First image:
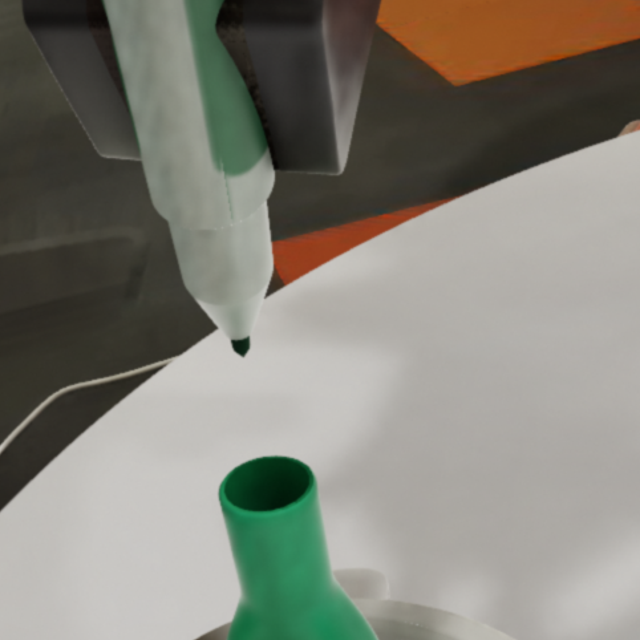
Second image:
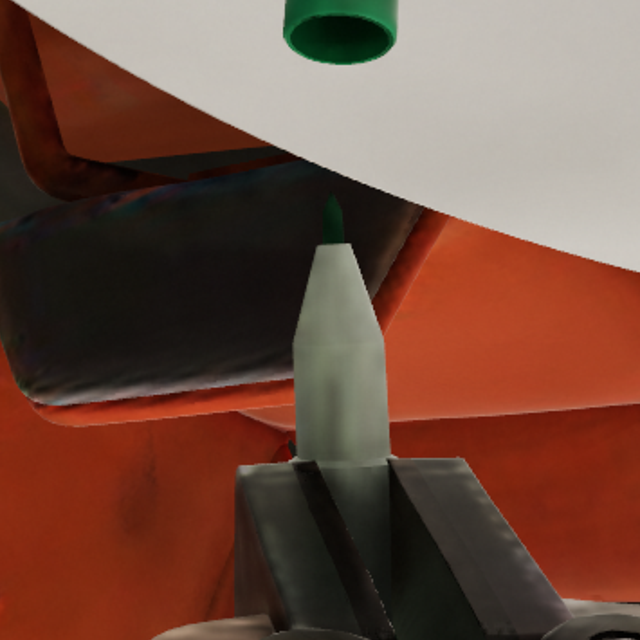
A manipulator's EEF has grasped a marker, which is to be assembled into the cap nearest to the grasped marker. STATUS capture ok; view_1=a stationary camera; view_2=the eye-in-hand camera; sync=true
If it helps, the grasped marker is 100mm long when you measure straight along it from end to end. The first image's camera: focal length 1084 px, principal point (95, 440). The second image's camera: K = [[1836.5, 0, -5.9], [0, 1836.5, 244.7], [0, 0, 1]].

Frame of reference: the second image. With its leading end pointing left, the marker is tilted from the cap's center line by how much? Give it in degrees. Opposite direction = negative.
+6
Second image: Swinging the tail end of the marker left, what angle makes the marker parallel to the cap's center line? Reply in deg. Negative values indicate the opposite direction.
+6
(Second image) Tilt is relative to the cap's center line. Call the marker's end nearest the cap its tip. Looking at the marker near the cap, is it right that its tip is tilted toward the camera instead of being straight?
Yes
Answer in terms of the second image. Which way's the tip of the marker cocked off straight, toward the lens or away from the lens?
Toward
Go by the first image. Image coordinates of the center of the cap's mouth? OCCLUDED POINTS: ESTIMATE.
(266, 484)
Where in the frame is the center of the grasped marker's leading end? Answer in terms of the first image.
(243, 357)
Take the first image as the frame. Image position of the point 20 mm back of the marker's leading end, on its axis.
(219, 224)
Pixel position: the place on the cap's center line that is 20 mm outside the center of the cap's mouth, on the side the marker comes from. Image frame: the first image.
(234, 326)
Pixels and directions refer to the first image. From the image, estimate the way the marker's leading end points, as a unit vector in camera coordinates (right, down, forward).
[0.22, 0.51, 0.83]
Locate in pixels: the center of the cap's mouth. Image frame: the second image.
(339, 39)
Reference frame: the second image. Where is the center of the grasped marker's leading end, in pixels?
(331, 190)
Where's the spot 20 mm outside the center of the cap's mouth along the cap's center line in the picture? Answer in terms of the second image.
(326, 231)
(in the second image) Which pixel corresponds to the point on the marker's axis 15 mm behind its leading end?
(338, 352)
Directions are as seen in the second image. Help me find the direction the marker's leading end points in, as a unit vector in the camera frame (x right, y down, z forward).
[-0.05, -1.00, 0.00]
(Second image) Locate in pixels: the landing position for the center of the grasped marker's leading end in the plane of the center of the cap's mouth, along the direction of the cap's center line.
(340, 37)
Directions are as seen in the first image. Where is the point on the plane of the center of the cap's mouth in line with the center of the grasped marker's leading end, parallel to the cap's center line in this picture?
(268, 481)
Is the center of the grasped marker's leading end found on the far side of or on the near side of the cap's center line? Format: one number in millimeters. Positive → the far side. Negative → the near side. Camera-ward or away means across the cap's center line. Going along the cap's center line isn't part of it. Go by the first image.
0
